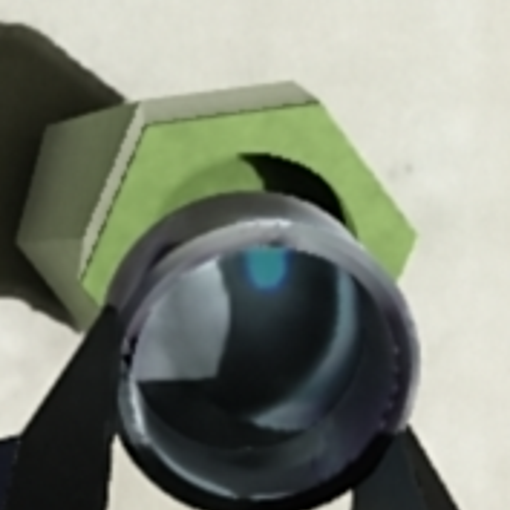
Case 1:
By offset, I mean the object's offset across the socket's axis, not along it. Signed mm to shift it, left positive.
-5.4 mm
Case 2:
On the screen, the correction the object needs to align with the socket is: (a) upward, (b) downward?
(b) downward
